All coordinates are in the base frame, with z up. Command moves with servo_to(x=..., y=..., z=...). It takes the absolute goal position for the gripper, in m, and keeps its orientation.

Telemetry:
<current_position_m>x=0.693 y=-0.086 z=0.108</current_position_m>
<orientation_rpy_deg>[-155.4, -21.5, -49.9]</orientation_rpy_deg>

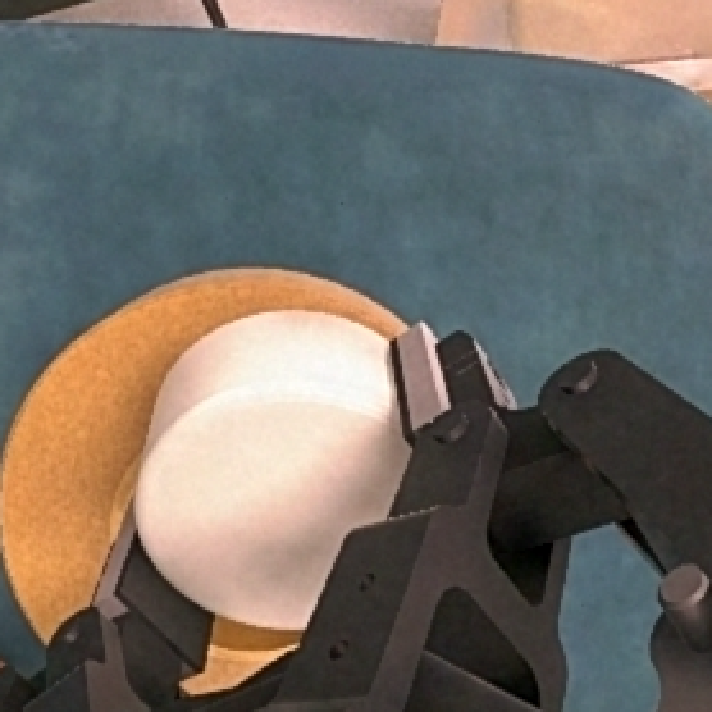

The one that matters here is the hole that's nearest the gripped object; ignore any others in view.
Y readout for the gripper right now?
-0.086 m
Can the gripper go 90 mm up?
servo_to(x=0.693, y=-0.086, z=0.198)
